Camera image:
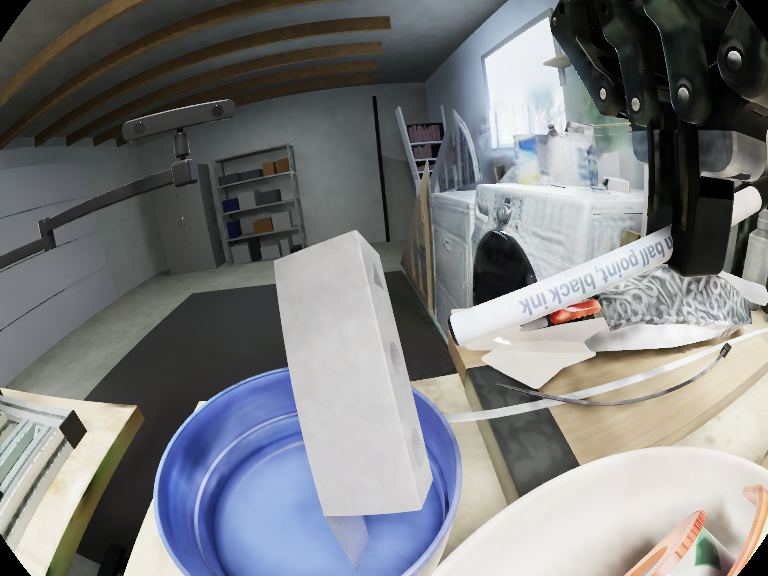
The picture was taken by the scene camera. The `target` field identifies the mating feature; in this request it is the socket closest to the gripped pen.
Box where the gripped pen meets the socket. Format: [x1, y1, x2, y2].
[320, 220, 570, 470]
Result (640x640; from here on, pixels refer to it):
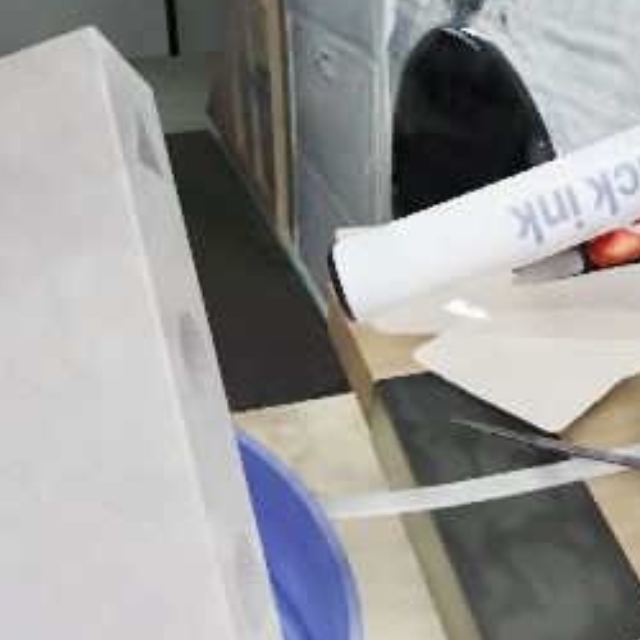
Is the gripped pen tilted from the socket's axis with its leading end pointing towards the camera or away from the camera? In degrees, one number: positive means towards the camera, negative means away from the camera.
-5
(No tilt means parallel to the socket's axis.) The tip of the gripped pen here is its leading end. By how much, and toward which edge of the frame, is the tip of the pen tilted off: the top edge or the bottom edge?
3° toward the bottom edge
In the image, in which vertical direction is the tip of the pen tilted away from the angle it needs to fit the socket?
Down
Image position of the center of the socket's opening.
(197, 361)
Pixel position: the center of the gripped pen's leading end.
(337, 287)
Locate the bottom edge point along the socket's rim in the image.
(210, 413)
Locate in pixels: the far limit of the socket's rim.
(208, 358)
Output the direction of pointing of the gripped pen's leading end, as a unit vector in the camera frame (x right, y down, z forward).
[-0.89, 0.35, 0.28]
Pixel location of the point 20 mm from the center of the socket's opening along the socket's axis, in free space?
(392, 309)
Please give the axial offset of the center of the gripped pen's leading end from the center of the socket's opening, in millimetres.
15 mm
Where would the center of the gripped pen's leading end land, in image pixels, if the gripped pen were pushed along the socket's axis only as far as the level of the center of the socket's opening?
(192, 326)
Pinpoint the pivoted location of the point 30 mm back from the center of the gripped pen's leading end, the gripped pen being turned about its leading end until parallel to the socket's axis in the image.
(616, 200)
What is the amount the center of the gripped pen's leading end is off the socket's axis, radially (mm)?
4 mm
